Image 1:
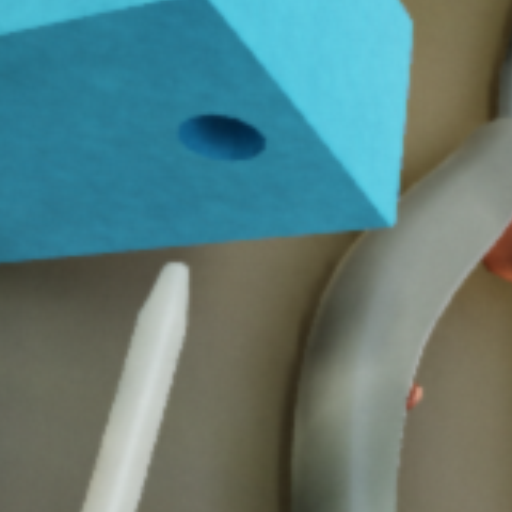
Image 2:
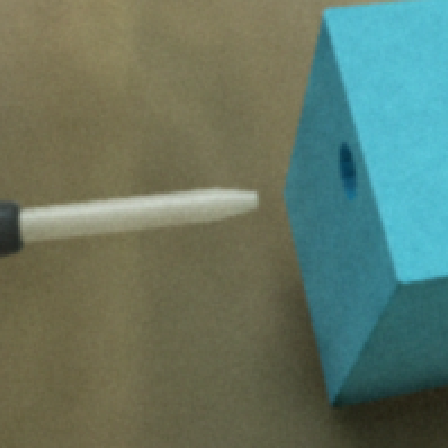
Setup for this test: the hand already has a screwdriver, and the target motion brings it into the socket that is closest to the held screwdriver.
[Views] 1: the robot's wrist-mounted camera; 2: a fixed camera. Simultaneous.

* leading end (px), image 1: [177, 267]
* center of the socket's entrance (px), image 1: [221, 138]
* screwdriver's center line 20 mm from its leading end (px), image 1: [125, 454]
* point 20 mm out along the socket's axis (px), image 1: [190, 318]
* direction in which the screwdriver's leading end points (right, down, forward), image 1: [0.27, -0.88, 0.39]
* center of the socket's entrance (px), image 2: [347, 171]
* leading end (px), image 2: [257, 199]
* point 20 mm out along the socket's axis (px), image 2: [216, 190]
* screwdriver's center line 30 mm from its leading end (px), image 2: [51, 222]
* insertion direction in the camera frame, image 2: [0.96, -0.11, 0.24]
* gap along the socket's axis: 14 mm
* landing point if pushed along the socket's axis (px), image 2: [346, 186]
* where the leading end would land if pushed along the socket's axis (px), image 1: [199, 146]
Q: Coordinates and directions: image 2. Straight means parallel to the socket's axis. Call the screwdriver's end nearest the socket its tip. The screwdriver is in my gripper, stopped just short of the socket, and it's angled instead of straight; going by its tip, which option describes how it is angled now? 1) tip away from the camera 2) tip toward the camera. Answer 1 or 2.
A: 2
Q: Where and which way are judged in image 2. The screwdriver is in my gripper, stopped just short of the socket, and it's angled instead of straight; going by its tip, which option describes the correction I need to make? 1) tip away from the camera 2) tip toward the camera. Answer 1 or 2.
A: 1
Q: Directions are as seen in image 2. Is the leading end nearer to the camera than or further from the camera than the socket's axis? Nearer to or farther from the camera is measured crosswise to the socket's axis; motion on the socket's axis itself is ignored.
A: further
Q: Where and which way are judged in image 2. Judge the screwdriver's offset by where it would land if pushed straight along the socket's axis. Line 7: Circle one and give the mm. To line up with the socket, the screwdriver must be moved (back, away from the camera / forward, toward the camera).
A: Forward, toward the camera, 2 mm
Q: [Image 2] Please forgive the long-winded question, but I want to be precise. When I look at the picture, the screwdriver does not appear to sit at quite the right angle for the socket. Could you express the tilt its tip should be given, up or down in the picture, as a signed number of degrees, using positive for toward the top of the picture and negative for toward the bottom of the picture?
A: +2°
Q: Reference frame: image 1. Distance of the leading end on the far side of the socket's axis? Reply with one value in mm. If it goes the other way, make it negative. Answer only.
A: 3
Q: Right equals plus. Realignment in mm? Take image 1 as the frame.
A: 2 mm
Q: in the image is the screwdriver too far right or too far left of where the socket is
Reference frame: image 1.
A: too far left
